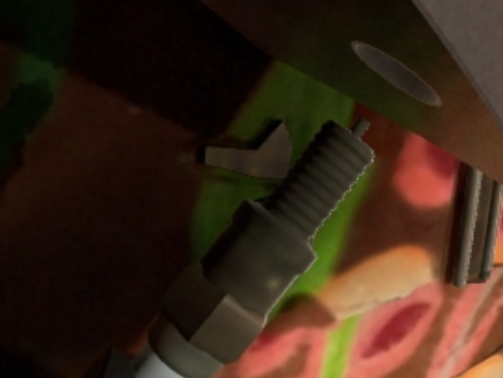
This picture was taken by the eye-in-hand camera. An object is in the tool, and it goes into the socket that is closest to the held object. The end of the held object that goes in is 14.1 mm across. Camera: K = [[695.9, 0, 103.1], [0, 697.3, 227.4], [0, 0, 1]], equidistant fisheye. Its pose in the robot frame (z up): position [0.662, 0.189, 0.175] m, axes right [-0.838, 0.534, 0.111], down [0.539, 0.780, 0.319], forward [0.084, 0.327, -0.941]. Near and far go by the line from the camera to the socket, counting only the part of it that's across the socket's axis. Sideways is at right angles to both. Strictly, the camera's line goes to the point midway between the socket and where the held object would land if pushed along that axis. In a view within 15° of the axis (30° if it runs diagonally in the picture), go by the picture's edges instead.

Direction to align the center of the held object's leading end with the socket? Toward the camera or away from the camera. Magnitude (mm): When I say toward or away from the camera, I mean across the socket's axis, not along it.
Away, 4 mm
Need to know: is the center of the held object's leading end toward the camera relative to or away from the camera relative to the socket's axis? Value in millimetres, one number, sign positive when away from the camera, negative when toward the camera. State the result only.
-4
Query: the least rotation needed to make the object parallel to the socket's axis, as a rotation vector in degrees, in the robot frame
[1, -1, 3]
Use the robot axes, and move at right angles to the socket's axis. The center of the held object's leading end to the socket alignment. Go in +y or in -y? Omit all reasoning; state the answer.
+y
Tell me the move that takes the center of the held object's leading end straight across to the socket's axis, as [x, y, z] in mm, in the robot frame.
[-0.9, 2.0, -3.9]
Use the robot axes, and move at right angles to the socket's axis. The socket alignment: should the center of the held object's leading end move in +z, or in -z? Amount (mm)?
-z, 4 mm
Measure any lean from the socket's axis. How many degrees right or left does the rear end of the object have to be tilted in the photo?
3.1° right.
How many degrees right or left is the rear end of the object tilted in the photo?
3.1° left.
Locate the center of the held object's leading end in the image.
(365, 120)
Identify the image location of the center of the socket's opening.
(396, 74)
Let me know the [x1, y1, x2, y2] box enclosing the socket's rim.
[354, 44, 437, 103]
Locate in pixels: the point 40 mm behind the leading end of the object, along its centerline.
(201, 328)
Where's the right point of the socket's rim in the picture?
(436, 102)
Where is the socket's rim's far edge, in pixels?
(390, 81)
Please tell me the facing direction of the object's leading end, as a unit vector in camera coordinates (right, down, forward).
[0.58, -0.78, -0.22]
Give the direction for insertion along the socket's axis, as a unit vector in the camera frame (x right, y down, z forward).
[0.54, -0.81, -0.21]
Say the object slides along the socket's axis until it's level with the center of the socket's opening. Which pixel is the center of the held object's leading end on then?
(398, 68)
